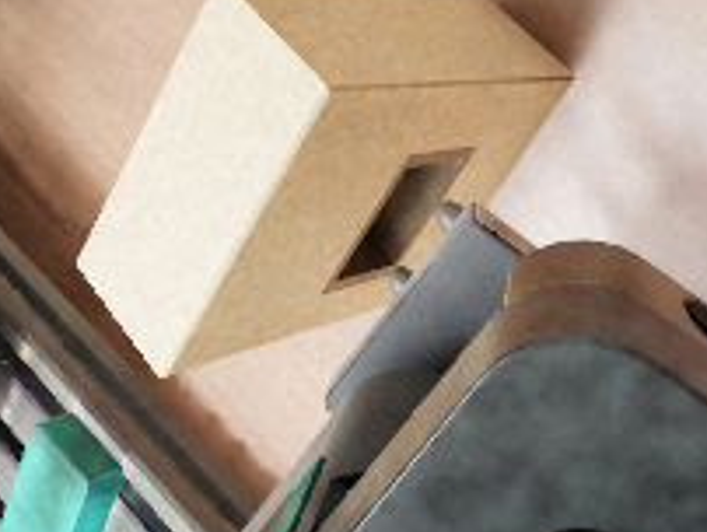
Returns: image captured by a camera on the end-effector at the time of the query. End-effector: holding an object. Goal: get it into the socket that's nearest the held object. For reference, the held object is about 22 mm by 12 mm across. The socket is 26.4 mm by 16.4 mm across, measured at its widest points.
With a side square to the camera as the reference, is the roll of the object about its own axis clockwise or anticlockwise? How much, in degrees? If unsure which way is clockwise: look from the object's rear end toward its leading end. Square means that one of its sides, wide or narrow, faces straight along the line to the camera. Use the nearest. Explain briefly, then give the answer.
Across its leading end, its midline runs from [388, 282] to [449, 196]
Square to the camera, that would run from [376, 279] to [460, 200]
So it's rolled about 26° anticlockwise
=> Anticlockwise, 26 deg
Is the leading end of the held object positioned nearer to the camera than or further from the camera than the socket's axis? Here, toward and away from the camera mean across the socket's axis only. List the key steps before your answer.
Leading end at [418, 240], socket at [400, 219]
Gap along the axis ≈ 8.8 mm
Pushed straight in, it lands at [385, 204]
Its miss has a component of 21.4 px nearer to the camera
Scale that way ≈ 2.31 px/mm
Offset = 21.4 / 2.31 = 9.3 mm
=> Nearer
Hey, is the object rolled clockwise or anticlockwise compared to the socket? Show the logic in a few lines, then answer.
Across its leading end, its midline runs from [388, 282] to [449, 196]
Matched to the socket, that would run from [392, 281] to [445, 197]
So it's rolled about 6° clockwise
=> Clockwise
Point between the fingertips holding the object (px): [548, 378]
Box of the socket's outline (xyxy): [334, 159, 464, 281]
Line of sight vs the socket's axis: 67 deg
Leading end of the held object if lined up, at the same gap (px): [432, 254]
